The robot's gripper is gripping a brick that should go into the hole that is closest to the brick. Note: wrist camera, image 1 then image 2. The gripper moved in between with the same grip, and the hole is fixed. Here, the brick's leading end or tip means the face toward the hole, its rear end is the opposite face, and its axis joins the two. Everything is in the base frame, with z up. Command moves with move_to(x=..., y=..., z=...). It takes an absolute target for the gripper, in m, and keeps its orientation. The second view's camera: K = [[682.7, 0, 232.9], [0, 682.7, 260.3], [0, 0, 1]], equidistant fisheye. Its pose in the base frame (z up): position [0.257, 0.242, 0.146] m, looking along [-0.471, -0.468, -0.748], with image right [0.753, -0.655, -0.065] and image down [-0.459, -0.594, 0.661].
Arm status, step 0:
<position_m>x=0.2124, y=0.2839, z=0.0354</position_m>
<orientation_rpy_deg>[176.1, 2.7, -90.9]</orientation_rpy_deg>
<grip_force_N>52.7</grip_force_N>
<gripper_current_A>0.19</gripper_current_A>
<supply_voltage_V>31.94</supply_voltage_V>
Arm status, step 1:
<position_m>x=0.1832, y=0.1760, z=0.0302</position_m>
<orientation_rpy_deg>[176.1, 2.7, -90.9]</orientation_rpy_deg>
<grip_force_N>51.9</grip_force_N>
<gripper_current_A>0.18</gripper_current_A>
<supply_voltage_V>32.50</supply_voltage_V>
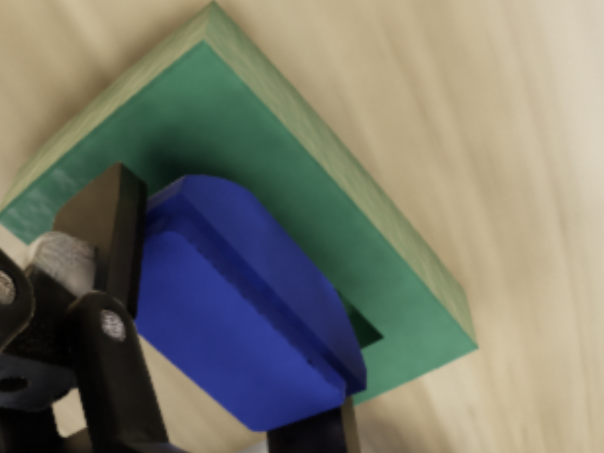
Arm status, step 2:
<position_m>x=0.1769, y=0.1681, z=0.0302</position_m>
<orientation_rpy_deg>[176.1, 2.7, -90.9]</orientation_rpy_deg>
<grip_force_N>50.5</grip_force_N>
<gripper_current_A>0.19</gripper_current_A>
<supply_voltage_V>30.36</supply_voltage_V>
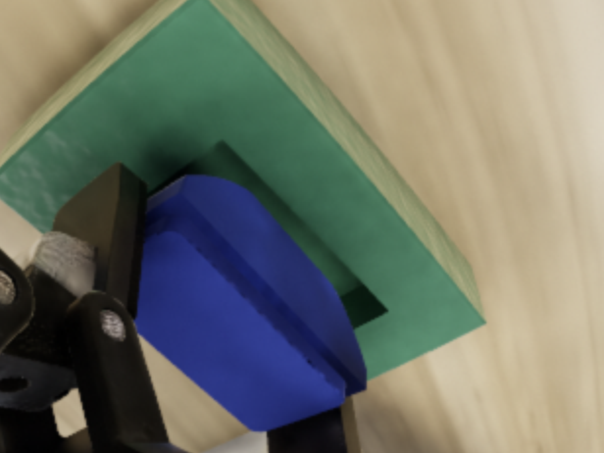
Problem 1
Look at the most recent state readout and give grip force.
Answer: 50.5 N
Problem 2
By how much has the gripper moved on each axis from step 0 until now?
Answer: x=-0.0355, y=-0.1158, z=-0.0052
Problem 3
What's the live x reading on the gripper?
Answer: 0.1769
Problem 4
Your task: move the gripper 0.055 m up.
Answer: move_to(x=0.1769, y=0.1681, z=0.0852)
